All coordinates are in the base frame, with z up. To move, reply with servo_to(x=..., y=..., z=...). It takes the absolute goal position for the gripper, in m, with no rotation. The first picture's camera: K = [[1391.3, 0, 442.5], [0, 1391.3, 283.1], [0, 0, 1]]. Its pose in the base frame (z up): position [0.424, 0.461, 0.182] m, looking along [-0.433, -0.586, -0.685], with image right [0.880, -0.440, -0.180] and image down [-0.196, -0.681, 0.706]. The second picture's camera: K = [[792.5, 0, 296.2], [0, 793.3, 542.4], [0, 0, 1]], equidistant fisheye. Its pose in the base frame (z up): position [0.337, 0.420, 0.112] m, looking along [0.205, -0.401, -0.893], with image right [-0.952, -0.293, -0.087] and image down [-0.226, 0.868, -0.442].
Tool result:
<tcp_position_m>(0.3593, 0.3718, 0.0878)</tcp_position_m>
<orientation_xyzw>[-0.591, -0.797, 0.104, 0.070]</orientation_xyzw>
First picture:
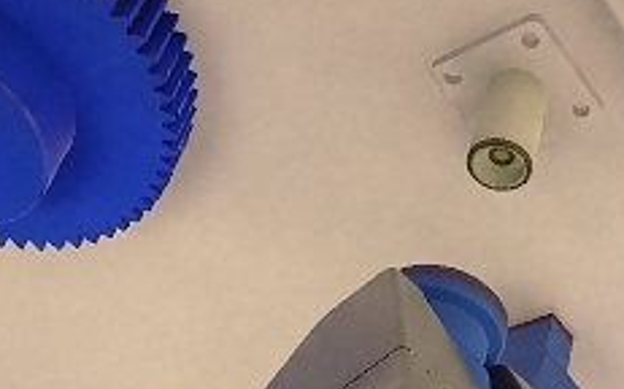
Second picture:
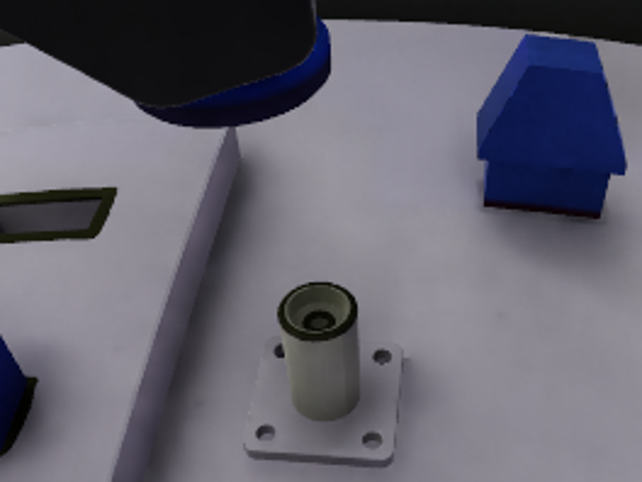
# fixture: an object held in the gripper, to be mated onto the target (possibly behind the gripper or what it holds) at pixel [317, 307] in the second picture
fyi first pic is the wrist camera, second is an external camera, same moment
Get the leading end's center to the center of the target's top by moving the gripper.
servo_to(x=0.3573, y=0.3647, z=0.0560)
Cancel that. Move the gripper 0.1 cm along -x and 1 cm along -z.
servo_to(x=0.3583, y=0.3718, z=0.0778)
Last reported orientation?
[-0.591, -0.797, 0.104, 0.070]
